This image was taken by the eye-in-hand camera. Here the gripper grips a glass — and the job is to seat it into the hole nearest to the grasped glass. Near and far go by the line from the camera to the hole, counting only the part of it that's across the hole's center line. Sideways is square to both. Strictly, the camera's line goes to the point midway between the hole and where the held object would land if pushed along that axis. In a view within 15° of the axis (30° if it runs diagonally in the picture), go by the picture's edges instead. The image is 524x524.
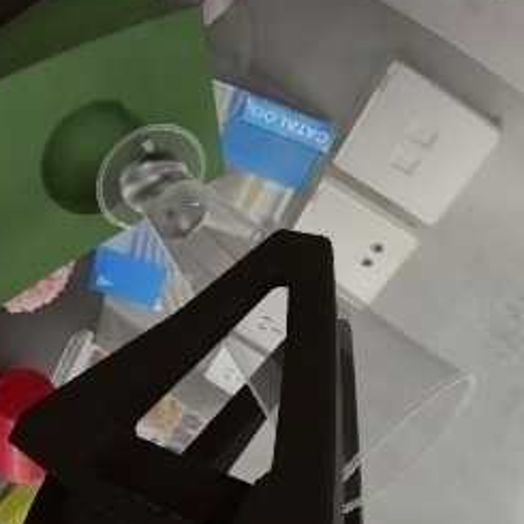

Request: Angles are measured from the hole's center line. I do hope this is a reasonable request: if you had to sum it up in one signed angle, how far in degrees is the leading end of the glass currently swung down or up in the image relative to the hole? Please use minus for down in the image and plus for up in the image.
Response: +8°
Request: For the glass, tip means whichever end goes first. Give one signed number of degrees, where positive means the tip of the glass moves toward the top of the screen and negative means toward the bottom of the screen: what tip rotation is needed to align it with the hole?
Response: -8
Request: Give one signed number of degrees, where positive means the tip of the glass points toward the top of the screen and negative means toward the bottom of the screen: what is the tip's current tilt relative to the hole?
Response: 8
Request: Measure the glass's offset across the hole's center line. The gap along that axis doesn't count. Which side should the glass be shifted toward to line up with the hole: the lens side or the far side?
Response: the lens side
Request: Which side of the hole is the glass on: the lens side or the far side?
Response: the far side
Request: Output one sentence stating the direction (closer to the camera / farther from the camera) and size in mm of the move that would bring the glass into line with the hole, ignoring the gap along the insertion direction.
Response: Move it 15.1 mm closer to the camera.
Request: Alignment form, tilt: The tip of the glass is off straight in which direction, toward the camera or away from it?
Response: The tip is off straight by 4° away from the camera.
